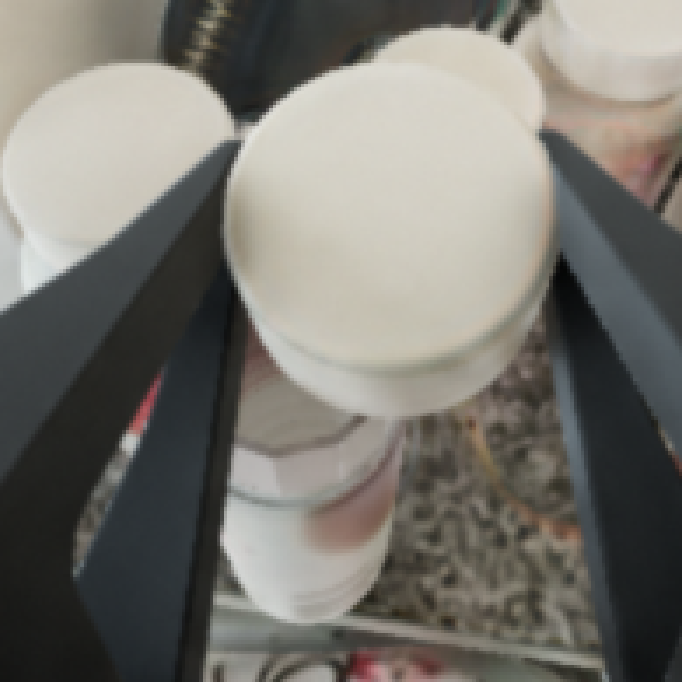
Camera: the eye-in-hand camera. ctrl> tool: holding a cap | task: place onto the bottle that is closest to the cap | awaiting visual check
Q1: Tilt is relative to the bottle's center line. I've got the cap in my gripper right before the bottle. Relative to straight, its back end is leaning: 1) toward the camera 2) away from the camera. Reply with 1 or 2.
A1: 1

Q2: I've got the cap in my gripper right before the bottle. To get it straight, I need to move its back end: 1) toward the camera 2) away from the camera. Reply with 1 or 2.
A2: 2

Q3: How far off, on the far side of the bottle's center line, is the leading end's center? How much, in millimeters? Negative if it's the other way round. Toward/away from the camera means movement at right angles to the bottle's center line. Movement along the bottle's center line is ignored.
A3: +3

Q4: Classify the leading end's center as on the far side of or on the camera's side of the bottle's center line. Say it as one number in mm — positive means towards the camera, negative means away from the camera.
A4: -3
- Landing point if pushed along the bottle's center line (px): (391, 312)
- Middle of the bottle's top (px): (288, 334)

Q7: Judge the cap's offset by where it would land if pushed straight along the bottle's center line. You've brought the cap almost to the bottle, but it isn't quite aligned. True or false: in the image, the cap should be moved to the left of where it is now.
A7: True

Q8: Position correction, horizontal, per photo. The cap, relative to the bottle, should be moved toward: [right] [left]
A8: Left
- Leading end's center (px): (395, 267)

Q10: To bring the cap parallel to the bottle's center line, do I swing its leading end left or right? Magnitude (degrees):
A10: 3° left

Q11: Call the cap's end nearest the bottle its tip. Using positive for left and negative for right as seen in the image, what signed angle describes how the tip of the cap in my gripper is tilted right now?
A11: -3°
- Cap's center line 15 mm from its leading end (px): (393, 222)
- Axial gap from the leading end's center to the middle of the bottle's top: 14 mm
